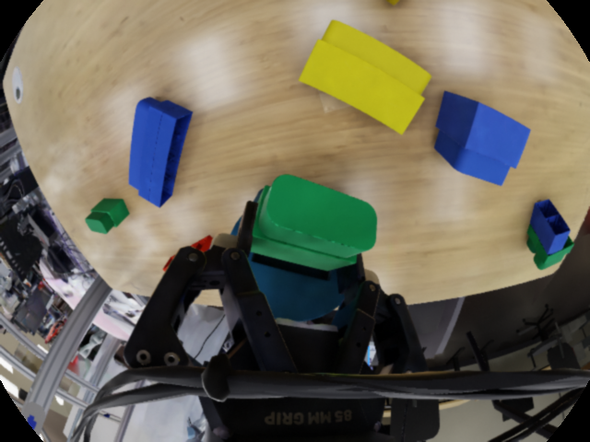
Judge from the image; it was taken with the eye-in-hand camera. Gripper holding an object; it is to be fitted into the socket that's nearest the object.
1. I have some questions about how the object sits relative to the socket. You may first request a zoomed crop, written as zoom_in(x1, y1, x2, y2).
zoom_in(180, 150, 370, 340)
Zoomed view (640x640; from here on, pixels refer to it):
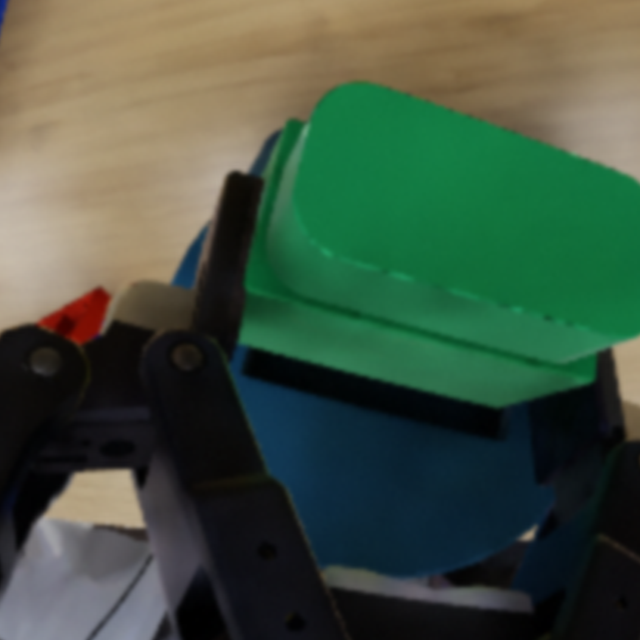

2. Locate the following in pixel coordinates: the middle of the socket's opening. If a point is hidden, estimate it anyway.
(389, 345)

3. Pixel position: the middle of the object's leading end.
(378, 304)

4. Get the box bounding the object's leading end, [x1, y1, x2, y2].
[215, 195, 518, 408]

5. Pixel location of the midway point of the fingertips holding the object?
(404, 249)

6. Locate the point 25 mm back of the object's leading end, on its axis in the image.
(420, 273)

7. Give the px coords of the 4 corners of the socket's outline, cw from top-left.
(278, 249), (528, 314), (506, 442), (239, 374)

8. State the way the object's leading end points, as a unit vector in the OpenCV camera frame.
[-0.32, 0.31, 0.90]

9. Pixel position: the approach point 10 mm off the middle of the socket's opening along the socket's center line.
(394, 331)

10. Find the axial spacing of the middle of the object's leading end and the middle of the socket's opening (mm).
27

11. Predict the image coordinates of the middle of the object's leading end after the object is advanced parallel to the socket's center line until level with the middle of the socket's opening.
(366, 343)

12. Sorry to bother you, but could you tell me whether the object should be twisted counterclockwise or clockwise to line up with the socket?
Clockwise

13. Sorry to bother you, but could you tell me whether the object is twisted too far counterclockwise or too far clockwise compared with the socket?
Counterclockwise

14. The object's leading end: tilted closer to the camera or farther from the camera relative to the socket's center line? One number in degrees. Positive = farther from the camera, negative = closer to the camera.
+3

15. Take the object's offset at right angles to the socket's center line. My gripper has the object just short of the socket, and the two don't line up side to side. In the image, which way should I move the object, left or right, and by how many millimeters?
Right, 5 mm

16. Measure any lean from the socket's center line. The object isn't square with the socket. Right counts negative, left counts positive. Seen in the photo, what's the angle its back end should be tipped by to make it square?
13°

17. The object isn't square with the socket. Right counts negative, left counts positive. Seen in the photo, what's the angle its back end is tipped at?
-13°

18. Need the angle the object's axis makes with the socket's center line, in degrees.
14
